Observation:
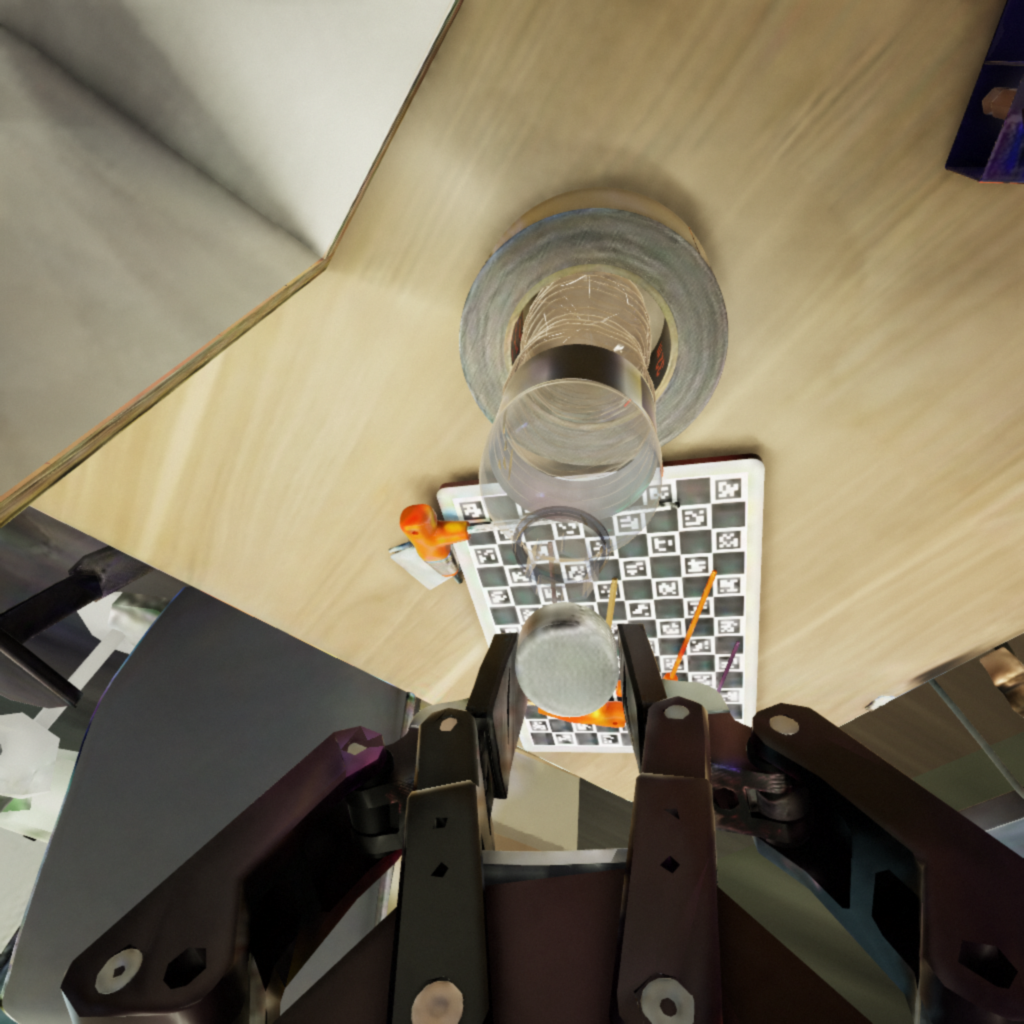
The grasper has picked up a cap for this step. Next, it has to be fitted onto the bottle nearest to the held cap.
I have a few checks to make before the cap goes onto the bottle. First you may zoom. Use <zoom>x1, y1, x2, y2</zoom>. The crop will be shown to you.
<zoom>490, 550, 700, 760</zoom>
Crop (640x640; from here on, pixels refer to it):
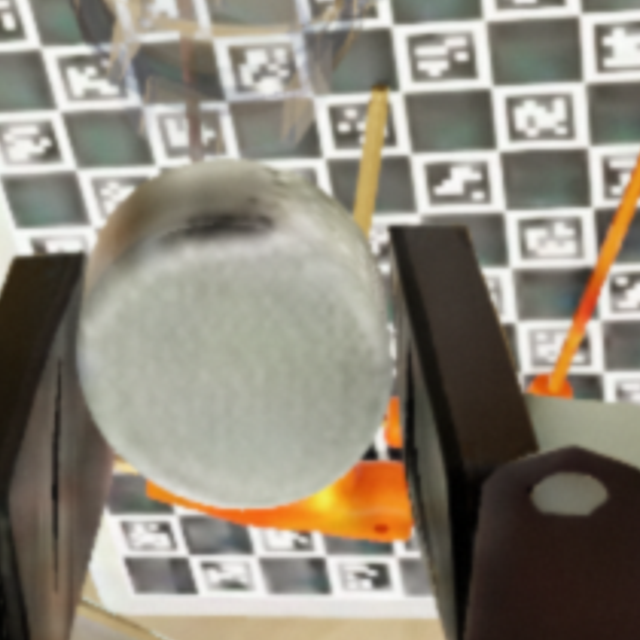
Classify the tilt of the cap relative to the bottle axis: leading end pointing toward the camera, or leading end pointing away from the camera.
Away
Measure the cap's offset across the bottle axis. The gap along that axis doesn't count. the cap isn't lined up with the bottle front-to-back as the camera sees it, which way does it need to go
forward, toward the camera
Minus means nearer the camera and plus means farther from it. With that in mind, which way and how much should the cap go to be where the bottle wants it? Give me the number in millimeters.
-2.2 mm
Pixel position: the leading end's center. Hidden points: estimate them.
[234, 300]
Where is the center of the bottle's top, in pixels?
[218, 85]
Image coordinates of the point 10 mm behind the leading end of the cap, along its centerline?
[230, 359]
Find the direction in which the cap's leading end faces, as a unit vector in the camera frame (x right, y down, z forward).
[0.12, -0.27, 0.96]
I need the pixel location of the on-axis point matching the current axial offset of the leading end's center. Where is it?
[200, 279]
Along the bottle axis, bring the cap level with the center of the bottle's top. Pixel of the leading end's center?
[249, 105]
